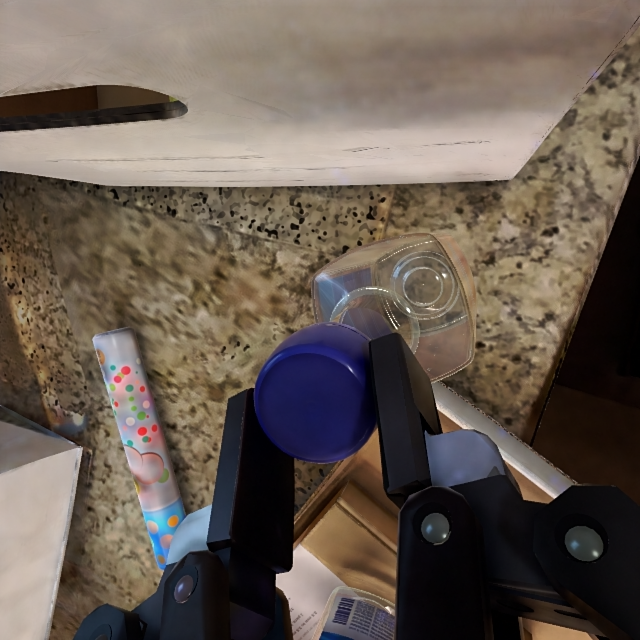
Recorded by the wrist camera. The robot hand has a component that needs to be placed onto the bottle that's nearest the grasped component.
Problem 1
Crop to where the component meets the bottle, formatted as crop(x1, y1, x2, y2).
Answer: crop(250, 260, 440, 450)
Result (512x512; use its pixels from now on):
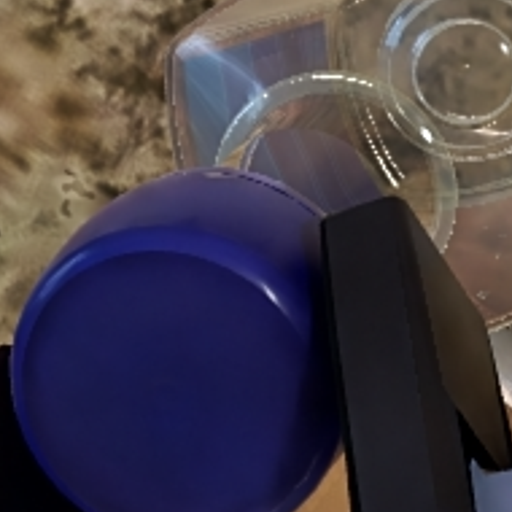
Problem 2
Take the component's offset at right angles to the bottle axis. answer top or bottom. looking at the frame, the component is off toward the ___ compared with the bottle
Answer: bottom
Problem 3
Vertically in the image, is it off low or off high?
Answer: Low
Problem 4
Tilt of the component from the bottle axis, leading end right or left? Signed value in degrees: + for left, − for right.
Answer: +5.3
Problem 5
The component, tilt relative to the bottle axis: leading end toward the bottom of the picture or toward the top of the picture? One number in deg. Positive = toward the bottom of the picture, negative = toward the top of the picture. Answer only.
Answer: -2.4
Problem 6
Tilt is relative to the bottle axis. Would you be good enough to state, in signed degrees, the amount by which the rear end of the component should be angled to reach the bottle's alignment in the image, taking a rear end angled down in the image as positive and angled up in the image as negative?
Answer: -2.4°
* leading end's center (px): (222, 310)
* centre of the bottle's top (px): (296, 225)
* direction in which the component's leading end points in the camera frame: [0.24, -0.22, 0.95]
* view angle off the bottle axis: 19.2°
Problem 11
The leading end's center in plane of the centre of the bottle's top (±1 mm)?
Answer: no
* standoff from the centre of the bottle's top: 23.2 mm
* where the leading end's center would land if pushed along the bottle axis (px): (281, 253)
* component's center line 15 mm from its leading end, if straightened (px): (171, 359)
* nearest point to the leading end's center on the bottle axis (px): (238, 277)
